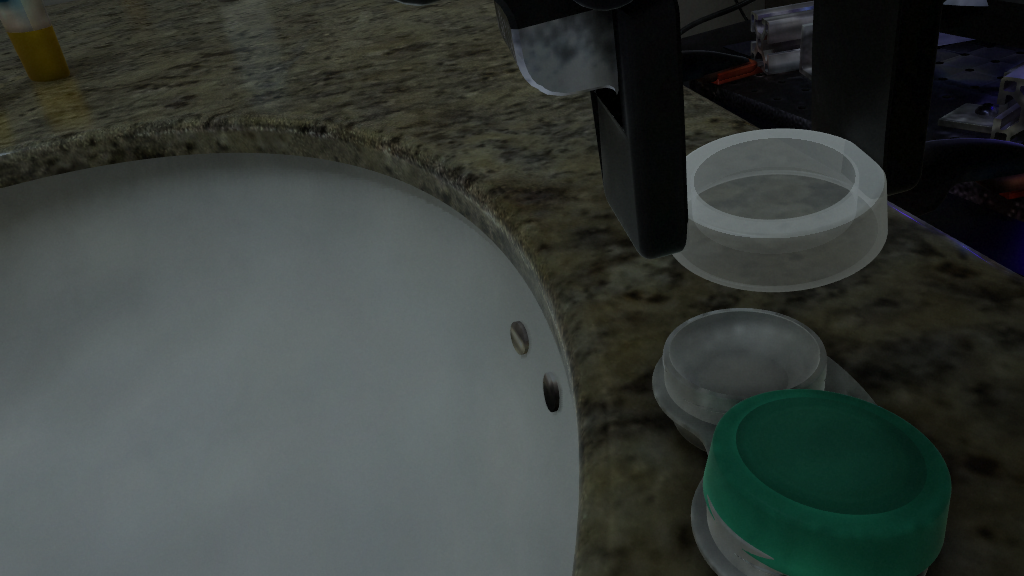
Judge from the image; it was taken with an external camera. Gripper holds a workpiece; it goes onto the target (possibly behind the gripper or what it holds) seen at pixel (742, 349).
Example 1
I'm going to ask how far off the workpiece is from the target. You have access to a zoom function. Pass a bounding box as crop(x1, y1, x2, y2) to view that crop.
crop(574, 120, 1024, 570)
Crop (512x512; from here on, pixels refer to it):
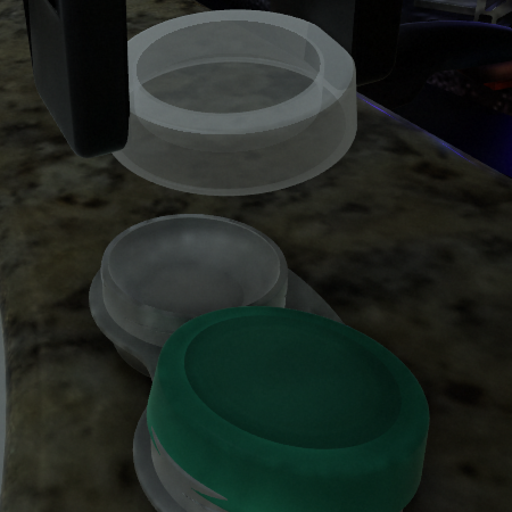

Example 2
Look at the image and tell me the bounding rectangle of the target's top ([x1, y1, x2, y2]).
[100, 213, 285, 319]

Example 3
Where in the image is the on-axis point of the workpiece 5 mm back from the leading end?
(225, 89)

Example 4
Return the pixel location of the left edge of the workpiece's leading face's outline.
(103, 123)

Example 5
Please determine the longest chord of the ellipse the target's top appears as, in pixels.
185 px

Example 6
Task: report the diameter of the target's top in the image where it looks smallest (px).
105 px

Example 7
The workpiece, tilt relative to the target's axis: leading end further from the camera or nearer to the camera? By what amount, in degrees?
Further, 7°

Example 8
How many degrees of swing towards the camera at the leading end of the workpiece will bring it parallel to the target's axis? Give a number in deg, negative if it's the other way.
7

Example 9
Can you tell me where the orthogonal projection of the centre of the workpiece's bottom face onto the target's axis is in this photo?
(192, 110)

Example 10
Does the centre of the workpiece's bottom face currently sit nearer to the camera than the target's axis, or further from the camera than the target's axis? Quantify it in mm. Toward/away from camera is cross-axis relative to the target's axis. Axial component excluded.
Nearer, 3 mm

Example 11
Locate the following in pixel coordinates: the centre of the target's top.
(192, 261)

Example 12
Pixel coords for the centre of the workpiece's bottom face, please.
(225, 121)

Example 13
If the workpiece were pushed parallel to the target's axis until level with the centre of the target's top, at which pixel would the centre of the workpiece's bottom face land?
(221, 276)

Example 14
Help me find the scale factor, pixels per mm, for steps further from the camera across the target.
3.9

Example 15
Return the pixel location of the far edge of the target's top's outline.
(193, 212)

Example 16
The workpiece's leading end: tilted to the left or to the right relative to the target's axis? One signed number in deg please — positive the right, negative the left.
1

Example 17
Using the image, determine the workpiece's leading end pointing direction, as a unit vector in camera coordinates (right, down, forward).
[0.19, 0.78, 0.60]
